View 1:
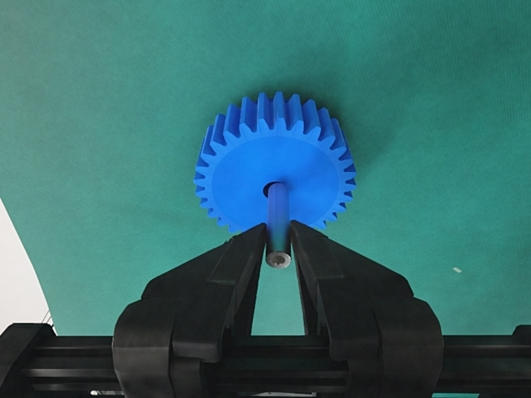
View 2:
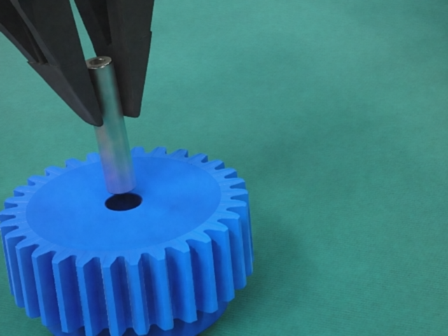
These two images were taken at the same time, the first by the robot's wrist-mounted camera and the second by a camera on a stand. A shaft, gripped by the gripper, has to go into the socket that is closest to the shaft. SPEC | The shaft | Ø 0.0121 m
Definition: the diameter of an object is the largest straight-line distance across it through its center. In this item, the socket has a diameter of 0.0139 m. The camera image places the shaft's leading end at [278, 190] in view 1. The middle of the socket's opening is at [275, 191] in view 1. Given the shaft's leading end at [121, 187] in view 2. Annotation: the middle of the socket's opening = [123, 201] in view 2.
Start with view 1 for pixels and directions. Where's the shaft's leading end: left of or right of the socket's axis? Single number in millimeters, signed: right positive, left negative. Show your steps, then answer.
Leading end at [278, 190], socket at [275, 191]
Gap along the axis ≈ 4.0 mm
Pushed straight in, it lands at [278, 186]
Its miss has a component of 3.5 px right
Scale that way ≈ 1.66 px/mm
Offset = 3.5 / 1.66 = 2.1 mm
Answer: 2.1

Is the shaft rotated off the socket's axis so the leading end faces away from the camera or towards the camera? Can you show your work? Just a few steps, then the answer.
If it were straight, the shaft would be seen about 41° from end-on
It's seen about 37° from end-on
Its rear end leans 41 - 37 = 4° towards the camera, so its leading end points away from the camera
Answer: Away

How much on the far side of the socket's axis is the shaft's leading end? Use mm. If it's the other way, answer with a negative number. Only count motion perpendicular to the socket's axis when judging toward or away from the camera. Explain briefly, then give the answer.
View 1: leading end at [278, 190], socket at [275, 191]
View 2: leading end at [121, 187], socket at [123, 201]
Let g be the gap along the axis, d the offset away from view 1's camera, and s the offset to the right in view 1
s ≈ 2.1 mm
In view 1 it looks 0.0 mm out along the axis: 0.66 g + 0.75 d - 0.01 s = 0.0
In view 2 it looks 5.5 mm out along the axis: 0.88 g - 0.4 d + 0.24 s = 5.5
Solving: g = 4.1 mm, d = -3.5 mm
Answer: -3.5

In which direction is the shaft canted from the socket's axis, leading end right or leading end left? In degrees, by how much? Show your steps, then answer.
Leading end at [278, 190]
50 mm back along its center line: [278, 254]
If it were straight, that would be at [281, 260]
The difference has a component of 3.1 px left
At about 2.12 px/mm, that's 3.1 / 2.12 = 1.5 mm
Its rear end leans asin(1.5 / 50) = 2° that way, so its leading end points right
Answer: Right, 2°
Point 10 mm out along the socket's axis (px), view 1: [275, 202]
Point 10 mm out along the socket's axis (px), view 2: [120, 179]
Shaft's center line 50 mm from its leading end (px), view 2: [98, 69]
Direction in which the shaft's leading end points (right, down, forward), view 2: [0.15, 0.90, 0.41]
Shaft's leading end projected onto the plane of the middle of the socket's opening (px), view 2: [123, 196]

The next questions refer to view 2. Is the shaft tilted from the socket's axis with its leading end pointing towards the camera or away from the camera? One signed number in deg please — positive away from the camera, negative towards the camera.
-3

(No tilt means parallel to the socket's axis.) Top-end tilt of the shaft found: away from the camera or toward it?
The top end is tilted 3° away from the camera.
